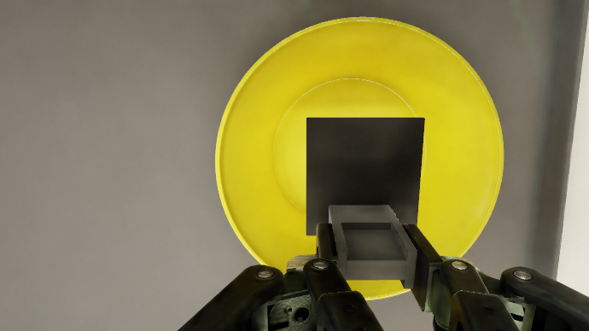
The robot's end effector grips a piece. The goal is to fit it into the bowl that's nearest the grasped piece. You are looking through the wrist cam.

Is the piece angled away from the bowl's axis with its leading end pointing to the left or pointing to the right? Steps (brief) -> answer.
Leading end at [361, 176]
50 mm back along its center line: [381, 213]
If it were straight, that would be at [376, 201]
The difference has a component of 6.0 px to the right
At about 2.6 px/mm, that's 6.0 / 2.6 = 2.3 mm
Its rear end leans asin(2.3 / 50) = 3° that way, so its leading end points to the left
=> Left
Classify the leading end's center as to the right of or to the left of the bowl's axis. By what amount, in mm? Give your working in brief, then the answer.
Leading end at [361, 176], bowl at [356, 171]
Gap along the axis ≈ 36.6 mm
Pushed straight in, it lands at [355, 164]
Its miss has a component of 1.9 px to the left
Scale that way ≈ 1.63 px/mm
Offset = 1.9 / 1.63 = 1.2 mm
=> 1.2 mm left
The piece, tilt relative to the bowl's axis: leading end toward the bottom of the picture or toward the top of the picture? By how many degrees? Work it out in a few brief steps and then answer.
Leading end at [361, 176]
50 mm back along its center line: [381, 213]
If it were straight, that would be at [376, 201]
The difference has a component of 11.8 px toward the bottom of the picture
At about 2.48 px/mm, that's 11.8 / 2.48 = 4.8 mm
Its rear end leans asin(4.8 / 50) = 6° that way, so its leading end points toward the top of the picture
=> 6° up
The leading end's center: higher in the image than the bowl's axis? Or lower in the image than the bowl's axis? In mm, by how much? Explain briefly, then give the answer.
Leading end at [361, 176], bowl at [356, 171]
Gap along the axis ≈ 36.6 mm
Pushed straight in, it lands at [355, 164]
Its miss has a component of 7.1 px toward the top of the picture
Scale that way ≈ 1.6 px/mm
Offset = 7.1 / 1.6 = 4.4 mm
=> 4.4 mm higher
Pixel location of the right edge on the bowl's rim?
[499, 172]
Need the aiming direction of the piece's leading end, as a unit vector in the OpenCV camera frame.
[-0.01, -0.31, 0.95]
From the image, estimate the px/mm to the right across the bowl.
1.6
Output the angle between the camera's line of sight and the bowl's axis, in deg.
12
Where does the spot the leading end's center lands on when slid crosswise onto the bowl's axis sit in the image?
[363, 184]
